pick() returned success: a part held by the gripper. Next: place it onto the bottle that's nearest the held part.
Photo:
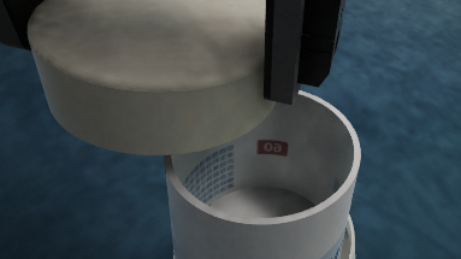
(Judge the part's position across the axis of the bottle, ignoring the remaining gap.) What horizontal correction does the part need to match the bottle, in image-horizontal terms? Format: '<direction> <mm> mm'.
right 22 mm
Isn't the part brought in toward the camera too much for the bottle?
No
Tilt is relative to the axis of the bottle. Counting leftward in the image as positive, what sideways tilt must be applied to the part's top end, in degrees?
2°
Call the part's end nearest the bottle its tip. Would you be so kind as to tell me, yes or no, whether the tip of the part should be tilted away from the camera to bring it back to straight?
Yes
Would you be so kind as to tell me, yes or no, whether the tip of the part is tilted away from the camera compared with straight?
No
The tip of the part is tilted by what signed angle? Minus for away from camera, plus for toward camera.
+3°
